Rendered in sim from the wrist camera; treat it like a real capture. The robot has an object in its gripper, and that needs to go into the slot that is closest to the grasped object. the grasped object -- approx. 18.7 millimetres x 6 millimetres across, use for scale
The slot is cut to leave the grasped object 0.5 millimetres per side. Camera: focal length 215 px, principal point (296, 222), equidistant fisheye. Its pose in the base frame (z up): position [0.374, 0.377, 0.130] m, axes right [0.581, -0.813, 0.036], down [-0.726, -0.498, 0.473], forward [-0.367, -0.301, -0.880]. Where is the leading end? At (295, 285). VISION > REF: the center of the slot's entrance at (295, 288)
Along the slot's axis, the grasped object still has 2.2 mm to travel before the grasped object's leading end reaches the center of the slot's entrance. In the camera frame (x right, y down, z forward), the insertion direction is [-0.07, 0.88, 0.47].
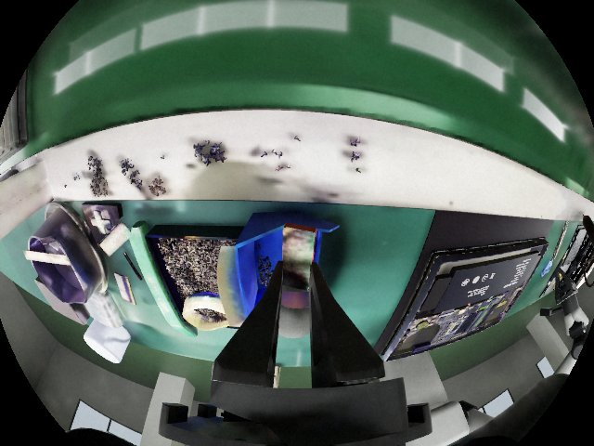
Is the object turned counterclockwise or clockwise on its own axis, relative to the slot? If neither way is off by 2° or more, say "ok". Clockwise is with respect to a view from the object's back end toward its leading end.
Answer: clockwise

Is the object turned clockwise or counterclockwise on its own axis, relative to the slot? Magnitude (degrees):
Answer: clockwise, 18°

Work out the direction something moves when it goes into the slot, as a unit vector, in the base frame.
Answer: [-0.85, -0.52, 0.00]

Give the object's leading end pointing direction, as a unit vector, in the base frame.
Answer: [-0.84, -0.54, -0.02]

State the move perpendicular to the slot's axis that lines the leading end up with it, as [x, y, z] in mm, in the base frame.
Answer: [0.0, 0.0, 0.3]

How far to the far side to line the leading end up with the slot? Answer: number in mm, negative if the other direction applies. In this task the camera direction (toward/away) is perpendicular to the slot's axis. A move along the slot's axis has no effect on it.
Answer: -0.2

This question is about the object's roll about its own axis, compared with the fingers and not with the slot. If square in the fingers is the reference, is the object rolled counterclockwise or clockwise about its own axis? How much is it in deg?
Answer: clockwise, 16°

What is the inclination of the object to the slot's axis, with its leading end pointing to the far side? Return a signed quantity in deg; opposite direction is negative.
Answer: +1

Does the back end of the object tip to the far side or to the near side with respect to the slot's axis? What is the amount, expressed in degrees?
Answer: near side, 1°

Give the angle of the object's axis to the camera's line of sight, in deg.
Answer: 44°

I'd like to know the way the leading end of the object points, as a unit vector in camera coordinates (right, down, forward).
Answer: [-0.05, 0.87, 0.49]

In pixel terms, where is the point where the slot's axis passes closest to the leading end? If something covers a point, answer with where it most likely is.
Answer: (295, 285)

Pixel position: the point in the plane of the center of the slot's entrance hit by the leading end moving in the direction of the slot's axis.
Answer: (295, 287)

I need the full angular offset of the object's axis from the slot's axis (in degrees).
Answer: 2°
